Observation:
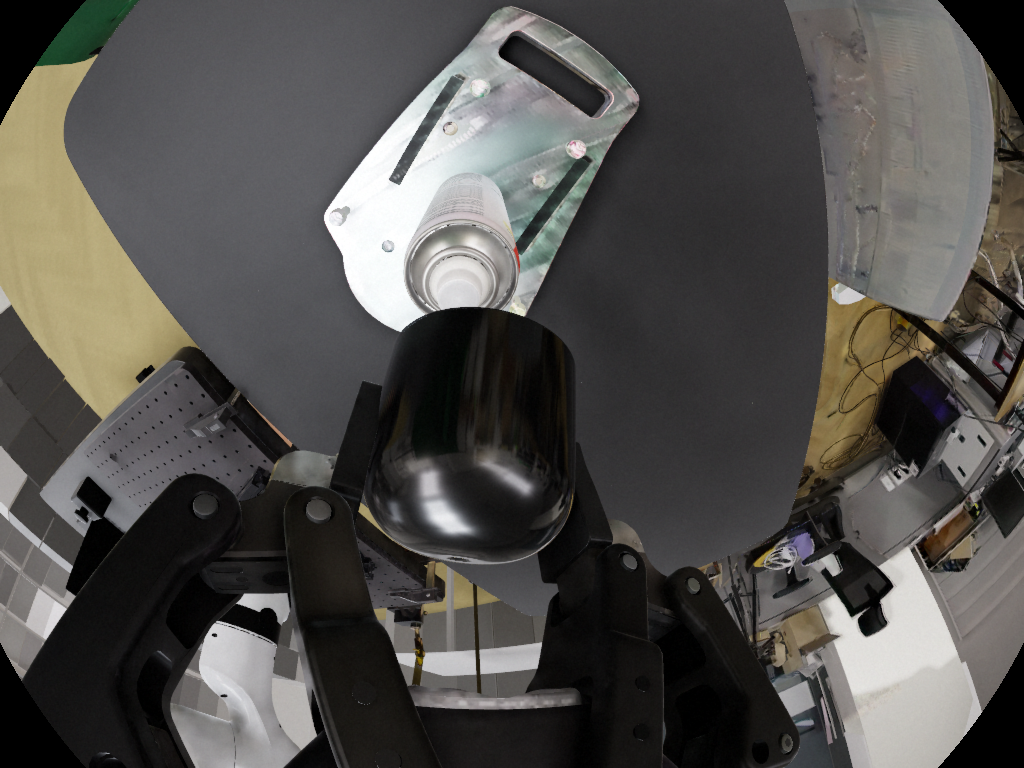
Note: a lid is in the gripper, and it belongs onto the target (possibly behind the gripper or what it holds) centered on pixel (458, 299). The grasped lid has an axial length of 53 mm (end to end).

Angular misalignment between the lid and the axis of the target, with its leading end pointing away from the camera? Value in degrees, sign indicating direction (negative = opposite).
-19

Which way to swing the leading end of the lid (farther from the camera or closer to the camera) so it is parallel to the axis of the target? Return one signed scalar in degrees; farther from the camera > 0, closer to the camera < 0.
19

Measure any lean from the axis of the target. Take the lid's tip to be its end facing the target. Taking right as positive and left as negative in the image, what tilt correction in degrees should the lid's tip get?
-7°

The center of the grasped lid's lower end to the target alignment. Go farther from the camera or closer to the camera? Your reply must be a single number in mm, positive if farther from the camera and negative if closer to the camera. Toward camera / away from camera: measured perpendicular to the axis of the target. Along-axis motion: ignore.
-0.3

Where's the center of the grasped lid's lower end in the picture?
(483, 370)

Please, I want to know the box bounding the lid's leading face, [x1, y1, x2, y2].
[392, 305, 575, 415]

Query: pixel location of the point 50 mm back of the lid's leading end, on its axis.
(460, 547)

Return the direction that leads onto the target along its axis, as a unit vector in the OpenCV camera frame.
[-0.08, -0.62, 0.78]

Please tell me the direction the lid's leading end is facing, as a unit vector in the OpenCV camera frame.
[0.07, -0.83, 0.55]

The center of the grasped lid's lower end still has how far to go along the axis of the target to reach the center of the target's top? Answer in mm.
44.6 mm

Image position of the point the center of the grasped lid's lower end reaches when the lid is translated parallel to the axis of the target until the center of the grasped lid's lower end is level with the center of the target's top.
(481, 301)

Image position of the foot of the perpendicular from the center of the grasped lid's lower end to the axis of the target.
(452, 369)
